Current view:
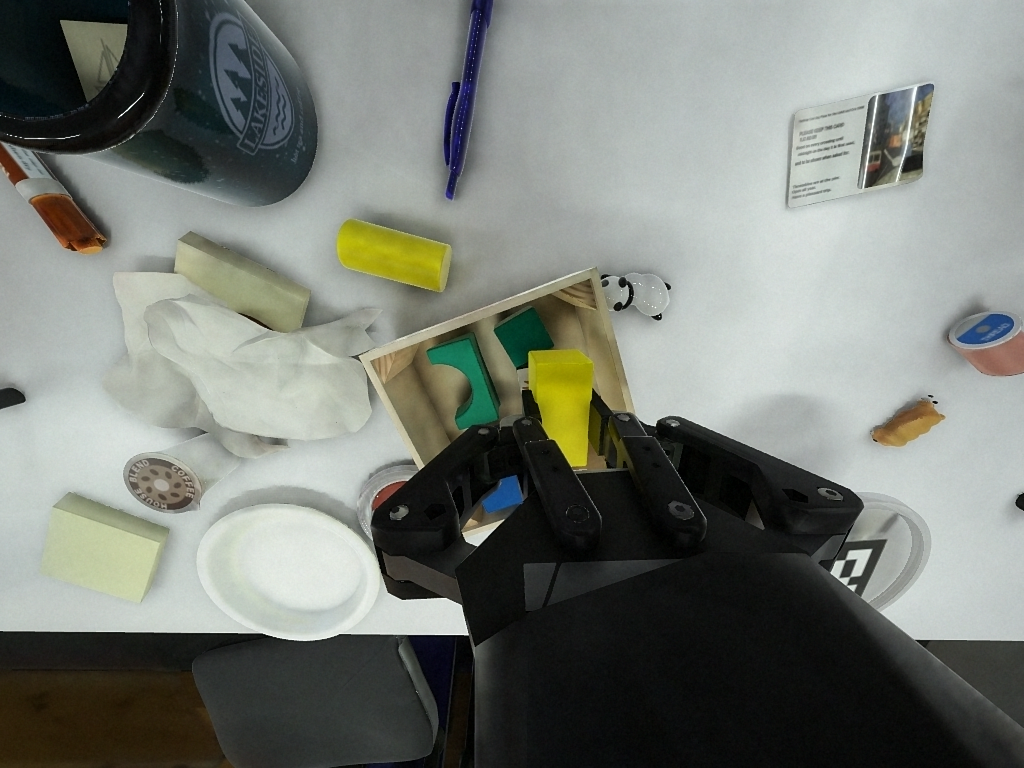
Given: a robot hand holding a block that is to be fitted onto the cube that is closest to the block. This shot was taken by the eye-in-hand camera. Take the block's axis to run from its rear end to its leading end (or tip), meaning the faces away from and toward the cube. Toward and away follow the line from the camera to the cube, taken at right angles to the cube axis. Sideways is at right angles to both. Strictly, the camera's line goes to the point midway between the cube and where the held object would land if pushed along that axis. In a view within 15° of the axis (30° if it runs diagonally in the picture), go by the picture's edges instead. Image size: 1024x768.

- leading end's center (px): (552, 397)
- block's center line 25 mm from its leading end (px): (560, 415)
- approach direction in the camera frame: [-0.04, -0.30, 0.95]
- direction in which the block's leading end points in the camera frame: [-0.03, -0.33, 0.94]
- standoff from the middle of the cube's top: 17 mm
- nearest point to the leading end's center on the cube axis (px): (547, 395)
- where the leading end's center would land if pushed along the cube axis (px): (548, 388)
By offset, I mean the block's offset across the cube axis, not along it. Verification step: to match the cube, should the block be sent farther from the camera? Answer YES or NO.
NO
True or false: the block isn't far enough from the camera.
False
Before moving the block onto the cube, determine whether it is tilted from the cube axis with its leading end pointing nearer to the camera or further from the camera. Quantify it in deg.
nearer, 1.9°
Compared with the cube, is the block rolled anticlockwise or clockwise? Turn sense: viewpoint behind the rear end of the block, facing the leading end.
clockwise
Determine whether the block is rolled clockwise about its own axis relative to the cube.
yes
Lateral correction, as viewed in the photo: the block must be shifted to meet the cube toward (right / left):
Left
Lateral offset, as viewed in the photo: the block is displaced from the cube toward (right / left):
Right
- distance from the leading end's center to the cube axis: 4 mm
